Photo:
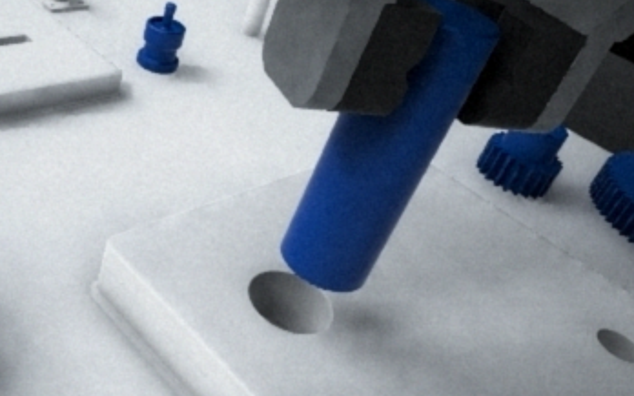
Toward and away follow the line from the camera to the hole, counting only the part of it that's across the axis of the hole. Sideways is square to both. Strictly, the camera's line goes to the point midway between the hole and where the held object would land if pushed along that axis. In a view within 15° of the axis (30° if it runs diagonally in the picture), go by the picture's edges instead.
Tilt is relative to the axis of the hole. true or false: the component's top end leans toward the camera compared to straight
false
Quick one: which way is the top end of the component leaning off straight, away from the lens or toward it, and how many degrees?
Away from the lens, 2.0°
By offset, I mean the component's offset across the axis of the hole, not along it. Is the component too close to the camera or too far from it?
Too close
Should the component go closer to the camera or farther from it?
Farther
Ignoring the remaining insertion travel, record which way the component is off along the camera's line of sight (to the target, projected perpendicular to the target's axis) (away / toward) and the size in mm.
Toward, 3 mm
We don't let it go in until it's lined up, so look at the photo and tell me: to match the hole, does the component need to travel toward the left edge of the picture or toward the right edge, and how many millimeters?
Toward the left edge, 2 mm
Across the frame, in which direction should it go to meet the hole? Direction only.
left
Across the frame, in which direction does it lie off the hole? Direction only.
right
